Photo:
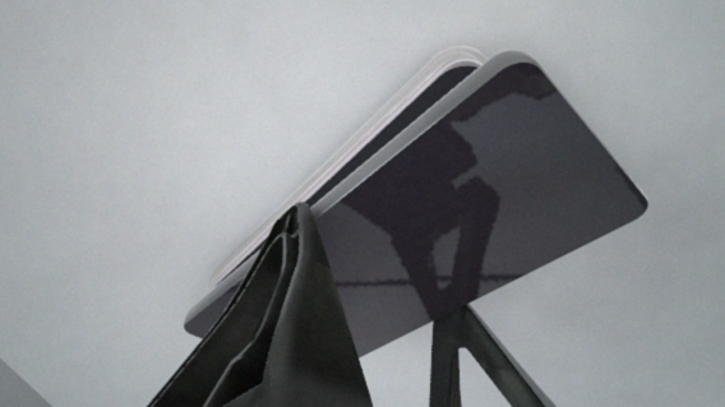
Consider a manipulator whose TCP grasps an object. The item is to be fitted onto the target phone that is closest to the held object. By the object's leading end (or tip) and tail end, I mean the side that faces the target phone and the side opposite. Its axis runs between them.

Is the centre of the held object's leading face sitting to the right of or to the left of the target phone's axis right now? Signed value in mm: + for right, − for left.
-0.7

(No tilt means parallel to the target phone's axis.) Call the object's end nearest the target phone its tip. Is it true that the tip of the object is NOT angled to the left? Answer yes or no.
yes

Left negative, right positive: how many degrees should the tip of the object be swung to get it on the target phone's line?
-2°

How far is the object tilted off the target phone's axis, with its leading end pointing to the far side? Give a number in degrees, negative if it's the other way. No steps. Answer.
-5

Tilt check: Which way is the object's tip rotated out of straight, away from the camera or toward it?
The tip is rotated 5° toward the camera.

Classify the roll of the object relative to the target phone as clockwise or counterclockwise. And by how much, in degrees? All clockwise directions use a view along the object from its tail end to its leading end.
0 degrees
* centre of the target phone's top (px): (377, 243)
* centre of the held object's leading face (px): (376, 260)
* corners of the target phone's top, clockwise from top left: (203, 294), (466, 47), (589, 181), (326, 354)
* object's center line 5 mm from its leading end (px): (377, 271)
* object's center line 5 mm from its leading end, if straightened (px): (378, 270)
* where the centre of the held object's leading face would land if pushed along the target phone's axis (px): (375, 244)
